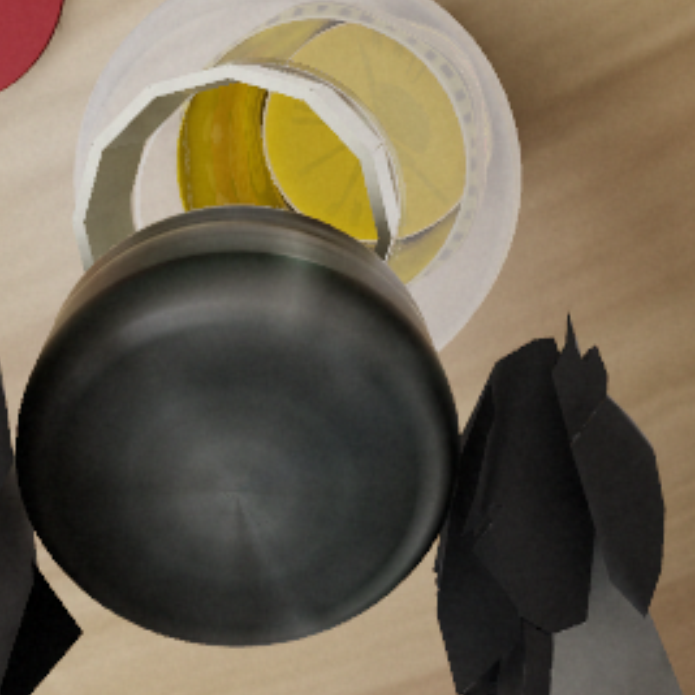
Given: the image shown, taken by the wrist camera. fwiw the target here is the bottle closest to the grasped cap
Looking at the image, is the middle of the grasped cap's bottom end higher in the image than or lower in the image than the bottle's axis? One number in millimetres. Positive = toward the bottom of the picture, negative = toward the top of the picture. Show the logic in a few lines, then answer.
Leading end at [239, 392], bottle at [225, 230]
Gap along the axis ≈ 5.7 mm
Pushed straight on, it lands at [250, 377]
Its miss has a component of 145.5 px toward the bottom of the picture
Scale that way ≈ 8.88 px/mm
Offset = 145.5 / 8.88 = 16.4 mm
Answer: 16.4
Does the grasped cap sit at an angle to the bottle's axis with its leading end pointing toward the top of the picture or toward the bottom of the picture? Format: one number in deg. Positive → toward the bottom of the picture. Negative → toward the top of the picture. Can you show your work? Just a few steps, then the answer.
Leading end at [239, 392]
10 mm back along its center line: [238, 438]
If it were straight, that would be at [216, 424]
The difference has a component of 12.7 px toward the bottom of the picture
At about 9.65 px/mm, that's 12.7 / 9.65 = 1.3 mm
Its tail end leans asin(1.3 / 10) = 7° that way, so its leading end points toward the top of the picture
Answer: -7
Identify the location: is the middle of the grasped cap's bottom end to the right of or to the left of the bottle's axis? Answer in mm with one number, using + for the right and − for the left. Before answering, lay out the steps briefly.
Leading end at [239, 392], bottle at [225, 230]
Gap along the axis ≈ 5.7 mm
Pushed straight on, it lands at [250, 377]
Its miss has a component of 26.9 px to the right
Scale that way ≈ 8.96 px/mm
Offset = 26.9 / 8.96 = 3.0 mm
Answer: 3.0
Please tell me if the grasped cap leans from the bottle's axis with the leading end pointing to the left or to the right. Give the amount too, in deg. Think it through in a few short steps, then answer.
Leading end at [239, 392]
10 mm back along its center line: [238, 438]
If it were straight, that would be at [216, 424]
The difference has a component of 20.9 px to the right
At about 10.21 px/mm, that's 20.9 / 10.21 = 2.0 mm
Its tail end leans asin(2.0 / 10) = 12° that way, so its leading end points to the left
Answer: Left, 12°
